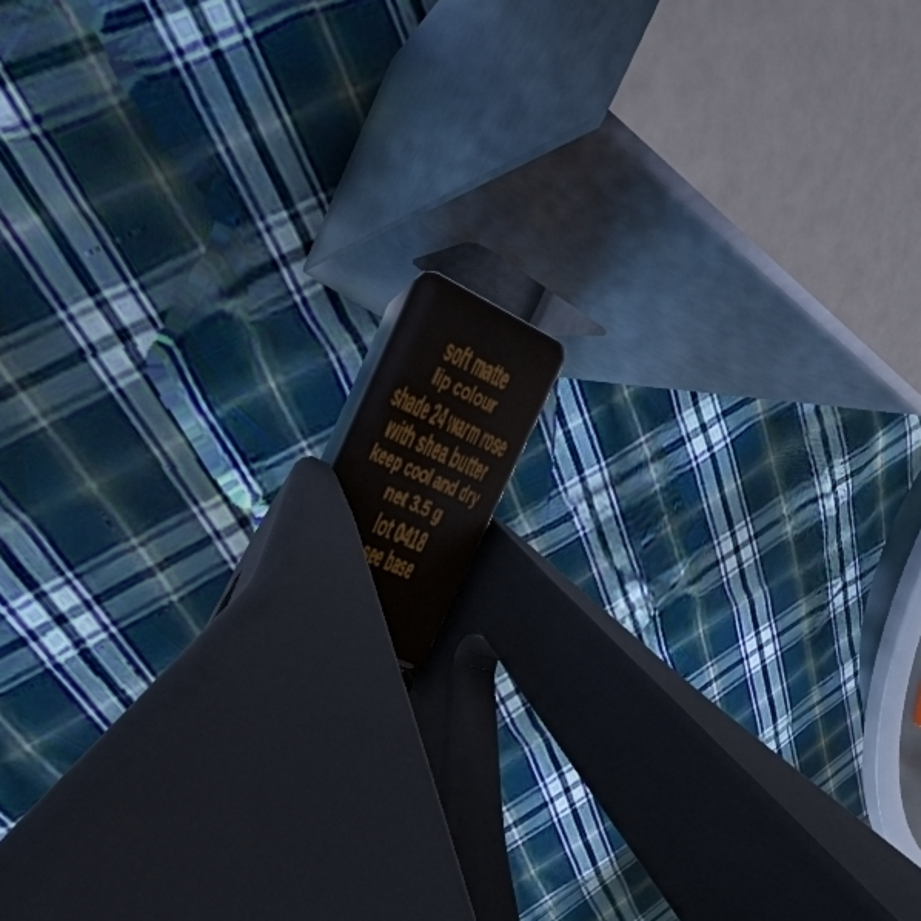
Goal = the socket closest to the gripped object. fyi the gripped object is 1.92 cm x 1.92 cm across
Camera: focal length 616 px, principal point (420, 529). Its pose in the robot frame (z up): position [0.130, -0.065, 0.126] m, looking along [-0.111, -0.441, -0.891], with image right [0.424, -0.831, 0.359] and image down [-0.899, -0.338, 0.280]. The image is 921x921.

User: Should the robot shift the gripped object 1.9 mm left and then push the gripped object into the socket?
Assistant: No. That move goes the wrong way. Roll the gripped object 10° clockwise, as seen from its rear end. Shift the gripped object 1.9 mm right. Then push it straight in.
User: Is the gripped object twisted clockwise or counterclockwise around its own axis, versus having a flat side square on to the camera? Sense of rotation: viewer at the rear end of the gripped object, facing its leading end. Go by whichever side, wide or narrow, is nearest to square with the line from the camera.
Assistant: clockwise
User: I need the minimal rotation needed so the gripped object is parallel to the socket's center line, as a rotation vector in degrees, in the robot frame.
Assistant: [0, -2, 0]
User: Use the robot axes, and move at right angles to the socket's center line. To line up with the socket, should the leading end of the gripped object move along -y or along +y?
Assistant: -y
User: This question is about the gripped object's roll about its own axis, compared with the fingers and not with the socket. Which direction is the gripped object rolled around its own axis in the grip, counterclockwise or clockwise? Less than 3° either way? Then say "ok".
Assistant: counterclockwise
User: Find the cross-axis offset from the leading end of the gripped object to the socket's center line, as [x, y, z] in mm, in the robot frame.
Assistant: [0.0, -1.9, 0.4]
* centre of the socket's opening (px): (504, 296)
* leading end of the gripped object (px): (477, 316)
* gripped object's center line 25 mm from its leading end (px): (392, 505)
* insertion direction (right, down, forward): [0.42, -0.90, -0.11]
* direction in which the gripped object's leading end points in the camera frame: [0.42, -0.91, -0.09]
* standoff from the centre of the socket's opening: 3.6 mm
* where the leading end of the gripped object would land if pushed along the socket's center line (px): (490, 288)
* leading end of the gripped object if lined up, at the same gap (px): (491, 324)
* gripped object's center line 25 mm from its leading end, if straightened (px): (390, 504)
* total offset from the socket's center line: 2.0 mm
